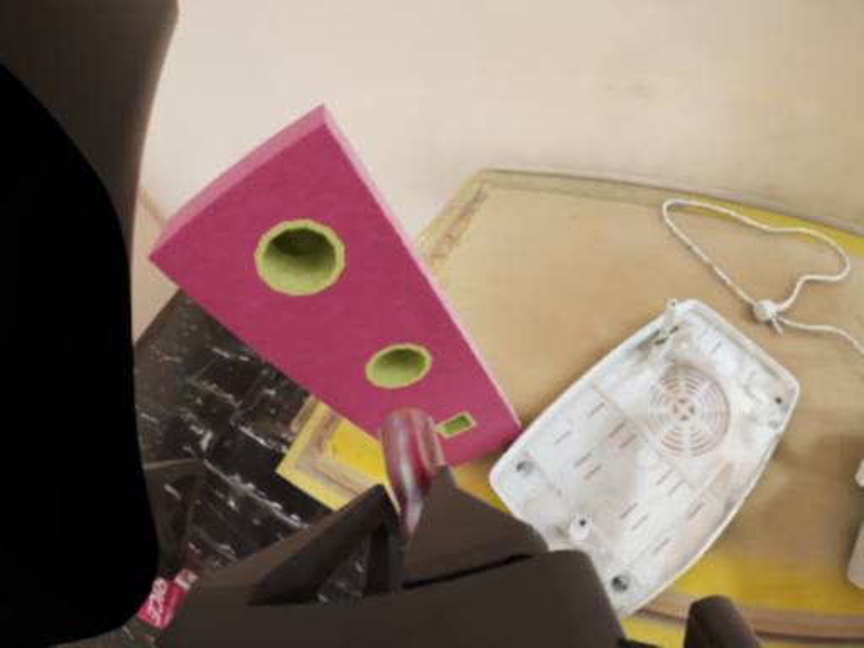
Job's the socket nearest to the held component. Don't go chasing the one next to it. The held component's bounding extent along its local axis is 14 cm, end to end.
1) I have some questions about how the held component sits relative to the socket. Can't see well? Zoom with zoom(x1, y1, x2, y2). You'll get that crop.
zoom(220, 220, 570, 570)
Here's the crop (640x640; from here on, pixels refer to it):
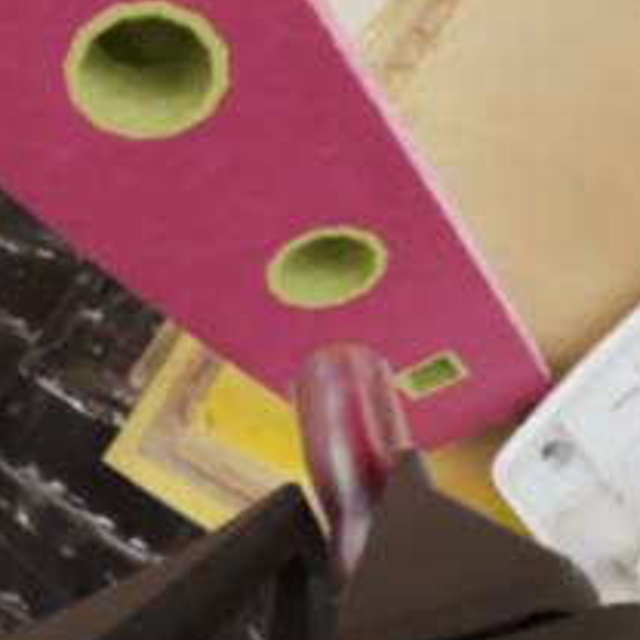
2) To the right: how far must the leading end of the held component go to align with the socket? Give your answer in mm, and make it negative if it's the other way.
3.2
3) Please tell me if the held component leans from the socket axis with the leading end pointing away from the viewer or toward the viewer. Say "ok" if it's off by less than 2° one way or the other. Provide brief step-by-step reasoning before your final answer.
If it were straight, the held component would be seen about 59° from end-on
It's seen about 64° from end-on
Its back end leans 64 - 59 = 5° away from the viewer, so its leading end points toward the viewer
Final answer: Toward
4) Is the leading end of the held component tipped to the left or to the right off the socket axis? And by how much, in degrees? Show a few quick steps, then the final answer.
Leading end at [335, 359]
20 mm back along its center line: [355, 448]
If it were straight, that would be at [358, 444]
The difference has a component of 3.9 px to the left
At about 5.23 px/mm, that's 3.9 / 5.23 = 0.7 mm
Its back end leans asin(0.7 / 20) = 2° that way, so its leading end points to the right
Final answer: Right, 2°
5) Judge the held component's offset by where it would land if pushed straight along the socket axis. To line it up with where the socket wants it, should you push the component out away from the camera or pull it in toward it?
Push out
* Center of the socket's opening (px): [327, 269]
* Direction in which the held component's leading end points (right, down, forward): [-0.22, -0.75, 0.62]
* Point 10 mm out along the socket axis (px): [335, 300]
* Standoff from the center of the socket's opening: 37.6 mm
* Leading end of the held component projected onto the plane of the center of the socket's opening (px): [303, 227]
